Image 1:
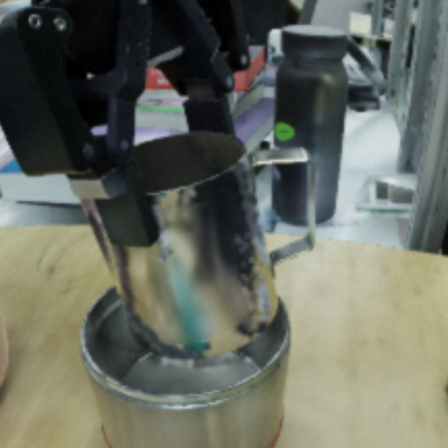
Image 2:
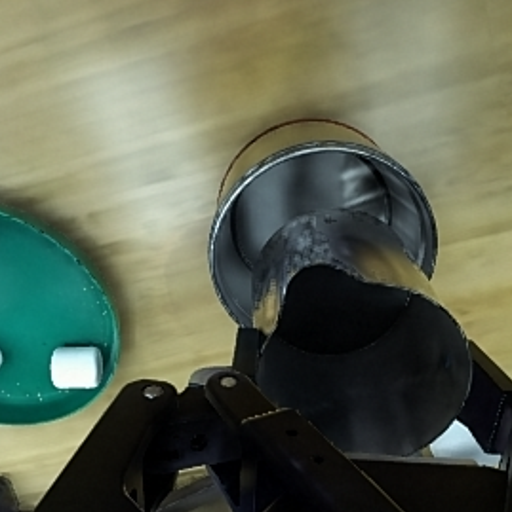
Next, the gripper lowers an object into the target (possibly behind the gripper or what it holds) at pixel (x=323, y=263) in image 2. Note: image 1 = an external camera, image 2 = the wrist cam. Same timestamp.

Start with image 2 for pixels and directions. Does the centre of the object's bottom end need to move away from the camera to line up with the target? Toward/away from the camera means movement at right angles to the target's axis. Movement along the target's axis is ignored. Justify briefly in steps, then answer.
Image 2: leading end at (332, 287), target at (323, 263)
Image 1: leading end at (202, 308), target at (184, 319)
Let g be the gap along the axis, d the offset away from image 2's camera, and s the offset to the right in image 2
s ≈ 0.6 mm
In image 2 it looks 12.4 mm out along the axis: 0.45 g + 0.89 d = 12.4
In image 1 it looks 5.2 mm out along the axis: 0.77 g - 0.12 d + 0.62 s = 5.2
Solving: g = 7.8 mm, d = 10.0 mm
=> No
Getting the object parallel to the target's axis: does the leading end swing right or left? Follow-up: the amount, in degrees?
0°
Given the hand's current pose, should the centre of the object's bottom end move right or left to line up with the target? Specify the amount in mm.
Left, 0.6 mm
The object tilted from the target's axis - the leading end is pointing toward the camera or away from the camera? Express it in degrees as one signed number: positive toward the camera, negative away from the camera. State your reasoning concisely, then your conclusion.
If it were straight, the object would be seen about 30° from end-on
It's seen about 22° from end-on
Its tail end leans 30 - 22 = 8° toward the camera, so its leading end points away from the camera
=> -8
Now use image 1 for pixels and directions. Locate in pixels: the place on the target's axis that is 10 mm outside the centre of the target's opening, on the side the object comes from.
(183, 305)
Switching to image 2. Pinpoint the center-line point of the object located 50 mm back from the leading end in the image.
(346, 333)
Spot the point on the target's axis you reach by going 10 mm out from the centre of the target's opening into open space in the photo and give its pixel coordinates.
(326, 272)
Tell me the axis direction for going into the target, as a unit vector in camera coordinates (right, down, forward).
[-0.02, -0.50, 0.87]
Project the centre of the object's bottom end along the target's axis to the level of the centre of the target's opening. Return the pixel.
(329, 280)
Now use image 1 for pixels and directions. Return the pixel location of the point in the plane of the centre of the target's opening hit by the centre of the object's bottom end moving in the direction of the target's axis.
(202, 319)
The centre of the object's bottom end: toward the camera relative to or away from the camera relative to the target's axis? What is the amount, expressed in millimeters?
Toward, 1.1 mm
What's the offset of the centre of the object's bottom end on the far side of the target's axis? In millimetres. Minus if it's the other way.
-1.1
